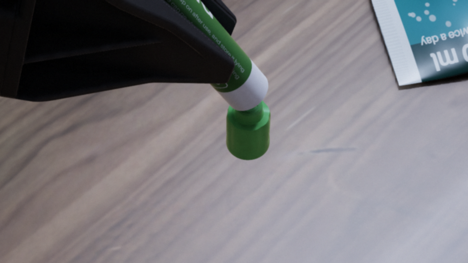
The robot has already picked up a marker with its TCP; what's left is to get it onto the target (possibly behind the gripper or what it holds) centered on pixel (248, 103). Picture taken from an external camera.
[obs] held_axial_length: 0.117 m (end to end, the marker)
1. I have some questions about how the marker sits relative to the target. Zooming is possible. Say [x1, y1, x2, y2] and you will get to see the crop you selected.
[190, 60, 290, 160]
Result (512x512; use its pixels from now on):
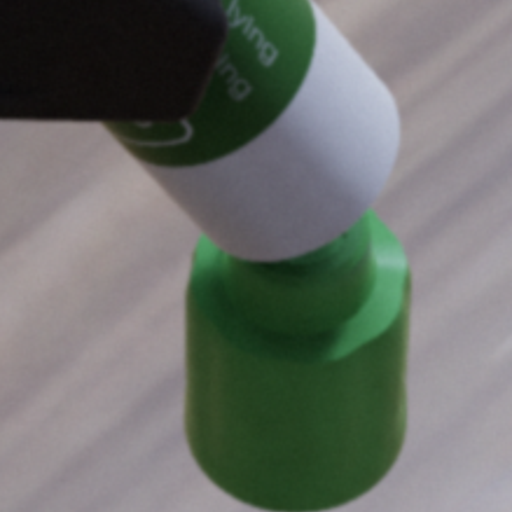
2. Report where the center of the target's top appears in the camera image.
[300, 224]
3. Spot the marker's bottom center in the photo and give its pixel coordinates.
[299, 165]
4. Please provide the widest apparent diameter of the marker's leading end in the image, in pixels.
232 px
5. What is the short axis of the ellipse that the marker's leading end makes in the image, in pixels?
167 px
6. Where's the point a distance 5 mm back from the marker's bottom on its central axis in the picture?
[268, 130]
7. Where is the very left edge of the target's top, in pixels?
[228, 222]
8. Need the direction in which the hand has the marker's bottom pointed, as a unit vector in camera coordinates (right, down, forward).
[0.47, 0.50, 0.73]
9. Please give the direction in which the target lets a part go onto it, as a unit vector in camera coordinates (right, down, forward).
[-0.01, 0.55, 0.84]
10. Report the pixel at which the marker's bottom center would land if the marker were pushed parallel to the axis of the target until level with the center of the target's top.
[298, 224]
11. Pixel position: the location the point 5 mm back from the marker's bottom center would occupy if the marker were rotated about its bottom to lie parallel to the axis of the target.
[300, 126]
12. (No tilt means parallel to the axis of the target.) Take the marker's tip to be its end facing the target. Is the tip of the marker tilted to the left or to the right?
The tip is tilted to the right.
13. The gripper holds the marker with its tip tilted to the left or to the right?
The tip is tilted to the right.
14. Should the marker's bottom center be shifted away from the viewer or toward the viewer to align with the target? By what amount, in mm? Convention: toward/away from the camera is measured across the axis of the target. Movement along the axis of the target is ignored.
0.0 mm
